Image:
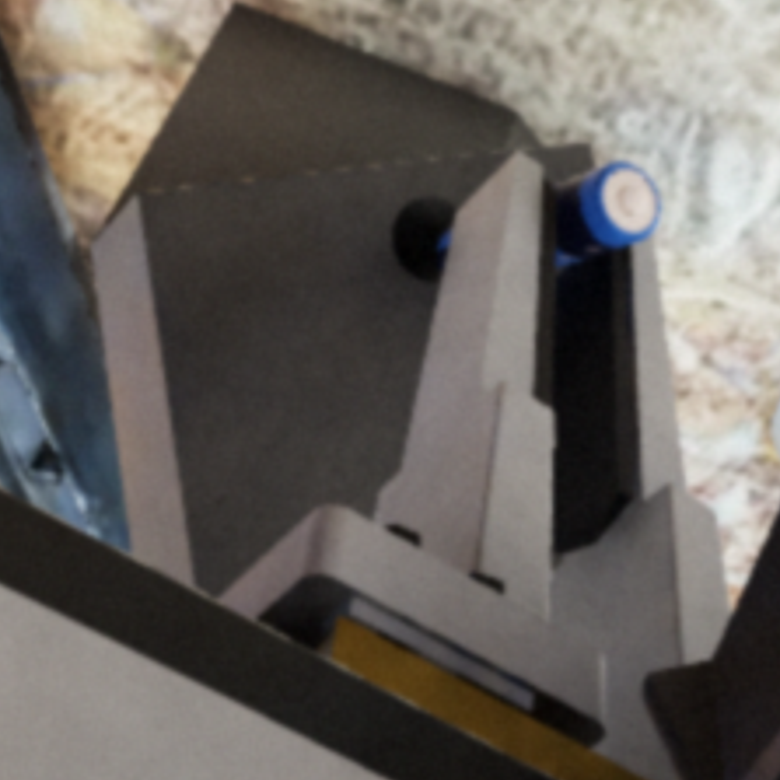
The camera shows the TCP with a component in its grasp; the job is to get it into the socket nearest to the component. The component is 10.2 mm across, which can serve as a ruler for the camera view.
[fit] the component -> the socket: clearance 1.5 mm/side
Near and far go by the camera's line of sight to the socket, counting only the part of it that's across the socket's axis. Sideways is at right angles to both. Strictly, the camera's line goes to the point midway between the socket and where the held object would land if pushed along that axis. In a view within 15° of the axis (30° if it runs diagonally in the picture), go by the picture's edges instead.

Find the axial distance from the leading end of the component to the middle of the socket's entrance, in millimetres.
4

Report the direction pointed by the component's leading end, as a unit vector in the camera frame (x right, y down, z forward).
[-0.48, 0.29, 0.83]

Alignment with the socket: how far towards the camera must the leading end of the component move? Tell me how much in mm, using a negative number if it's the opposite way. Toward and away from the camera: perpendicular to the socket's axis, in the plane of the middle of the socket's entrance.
1

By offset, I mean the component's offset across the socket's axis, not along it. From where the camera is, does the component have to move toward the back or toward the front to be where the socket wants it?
front

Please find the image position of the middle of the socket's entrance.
(432, 239)

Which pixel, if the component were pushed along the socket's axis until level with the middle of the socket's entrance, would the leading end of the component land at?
(453, 265)

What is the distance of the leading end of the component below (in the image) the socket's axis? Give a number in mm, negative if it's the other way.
5

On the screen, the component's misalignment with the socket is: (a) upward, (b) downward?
(b) downward

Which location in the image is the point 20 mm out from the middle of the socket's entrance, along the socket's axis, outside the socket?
(489, 210)

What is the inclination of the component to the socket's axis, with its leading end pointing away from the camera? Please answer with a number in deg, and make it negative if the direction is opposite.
-4

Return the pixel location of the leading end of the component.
(464, 260)

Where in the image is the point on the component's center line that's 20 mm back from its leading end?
(536, 234)
